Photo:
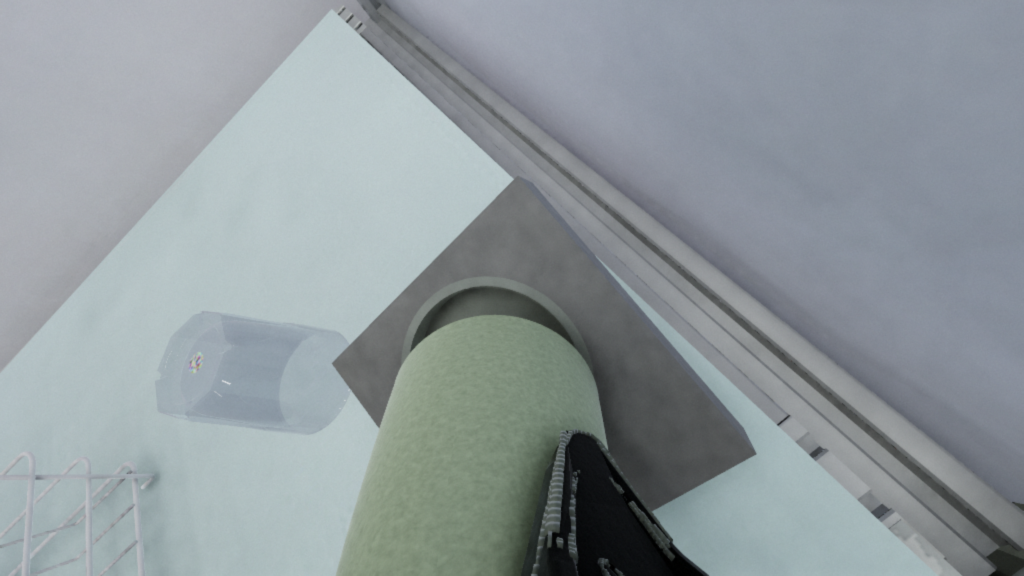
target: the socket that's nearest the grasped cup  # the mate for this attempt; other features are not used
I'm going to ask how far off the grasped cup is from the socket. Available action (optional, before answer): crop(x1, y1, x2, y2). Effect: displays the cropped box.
crop(230, 86, 720, 576)
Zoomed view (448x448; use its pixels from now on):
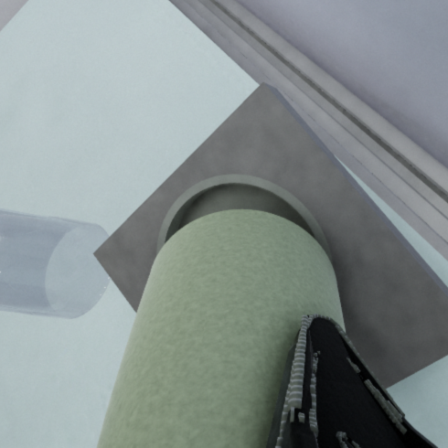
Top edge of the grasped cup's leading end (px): [241, 208]
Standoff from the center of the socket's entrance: 16.3 mm
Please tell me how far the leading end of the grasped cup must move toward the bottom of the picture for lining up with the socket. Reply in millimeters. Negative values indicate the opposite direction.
-6.4
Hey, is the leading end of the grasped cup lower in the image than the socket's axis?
Yes
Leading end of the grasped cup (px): [242, 297]
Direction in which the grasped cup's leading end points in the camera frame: [0.00, -0.28, 0.96]
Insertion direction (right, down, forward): [0.32, -0.12, 0.94]
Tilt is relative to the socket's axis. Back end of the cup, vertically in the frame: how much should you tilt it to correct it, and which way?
9°, up
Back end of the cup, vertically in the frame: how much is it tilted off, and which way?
9°, down
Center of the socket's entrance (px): [237, 268]
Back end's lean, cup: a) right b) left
a
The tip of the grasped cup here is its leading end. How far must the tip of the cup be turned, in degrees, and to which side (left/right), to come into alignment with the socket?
18 degrees, right
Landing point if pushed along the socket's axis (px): [255, 283]
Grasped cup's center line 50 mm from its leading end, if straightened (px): [184, 364]
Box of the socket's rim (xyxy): [163, 183, 324, 349]
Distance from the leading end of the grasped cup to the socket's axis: 10.8 mm
